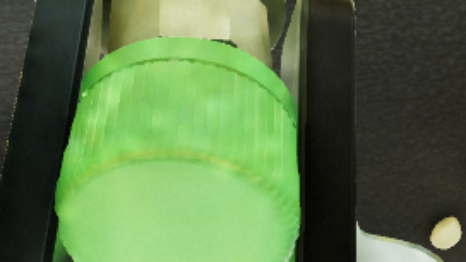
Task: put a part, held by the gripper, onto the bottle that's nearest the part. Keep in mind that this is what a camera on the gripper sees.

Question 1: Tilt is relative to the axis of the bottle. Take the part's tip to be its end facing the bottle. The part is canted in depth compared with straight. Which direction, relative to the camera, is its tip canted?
Away from the camera
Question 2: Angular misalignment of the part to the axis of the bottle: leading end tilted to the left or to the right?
right
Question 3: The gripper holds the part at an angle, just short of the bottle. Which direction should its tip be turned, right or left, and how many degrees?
Left, 5 degrees
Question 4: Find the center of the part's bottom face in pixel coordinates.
(185, 119)
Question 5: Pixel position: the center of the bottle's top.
(186, 97)
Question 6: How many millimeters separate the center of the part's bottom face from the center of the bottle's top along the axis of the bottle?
3.3 mm
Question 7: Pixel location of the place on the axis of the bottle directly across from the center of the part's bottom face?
(187, 119)
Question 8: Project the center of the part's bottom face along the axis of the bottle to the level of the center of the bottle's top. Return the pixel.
(184, 97)
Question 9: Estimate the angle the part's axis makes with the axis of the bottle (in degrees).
5
